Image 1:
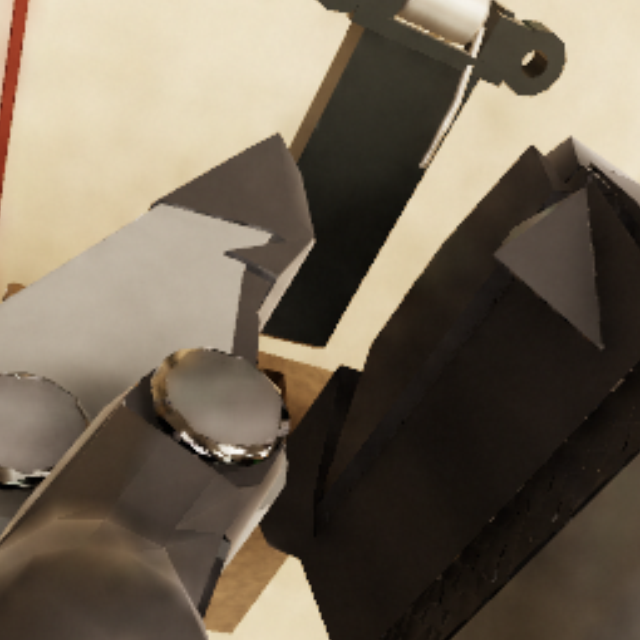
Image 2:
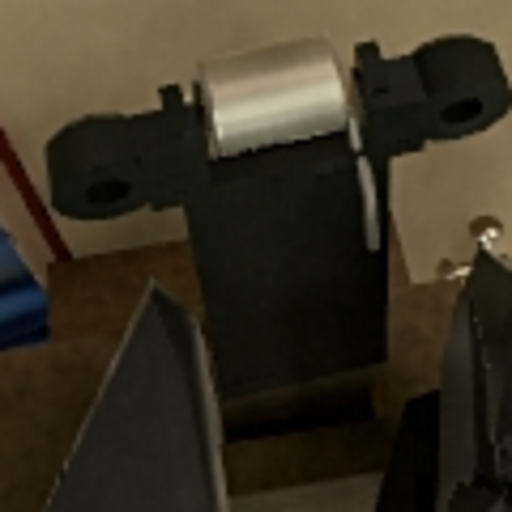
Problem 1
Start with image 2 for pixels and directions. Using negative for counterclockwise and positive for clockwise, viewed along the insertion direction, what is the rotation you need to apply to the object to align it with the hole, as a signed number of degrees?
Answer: +5°
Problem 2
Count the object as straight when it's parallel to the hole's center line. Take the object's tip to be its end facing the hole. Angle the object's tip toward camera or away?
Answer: away
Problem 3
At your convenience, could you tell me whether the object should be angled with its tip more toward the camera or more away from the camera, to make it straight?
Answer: Away
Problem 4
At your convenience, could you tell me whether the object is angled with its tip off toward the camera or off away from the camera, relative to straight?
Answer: Toward
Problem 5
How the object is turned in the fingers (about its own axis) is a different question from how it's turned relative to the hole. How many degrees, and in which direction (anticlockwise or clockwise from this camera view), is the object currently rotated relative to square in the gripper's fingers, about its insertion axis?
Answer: 10°, anticlockwise
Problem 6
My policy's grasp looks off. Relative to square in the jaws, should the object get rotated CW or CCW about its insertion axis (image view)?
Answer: CW
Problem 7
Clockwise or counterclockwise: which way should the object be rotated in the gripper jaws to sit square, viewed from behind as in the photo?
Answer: Clockwise
